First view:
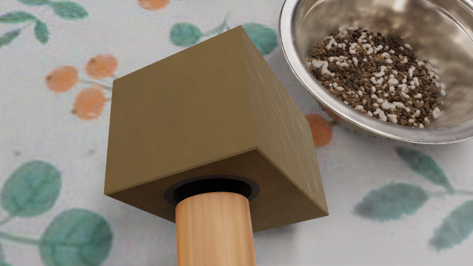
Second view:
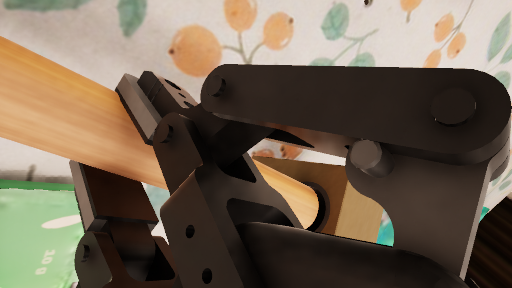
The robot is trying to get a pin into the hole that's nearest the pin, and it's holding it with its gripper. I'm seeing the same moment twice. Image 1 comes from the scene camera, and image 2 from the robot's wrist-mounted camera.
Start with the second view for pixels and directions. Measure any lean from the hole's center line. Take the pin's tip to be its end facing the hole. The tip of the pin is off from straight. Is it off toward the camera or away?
toward

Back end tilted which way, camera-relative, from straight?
Away from the camera.

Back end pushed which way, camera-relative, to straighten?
Toward the camera.
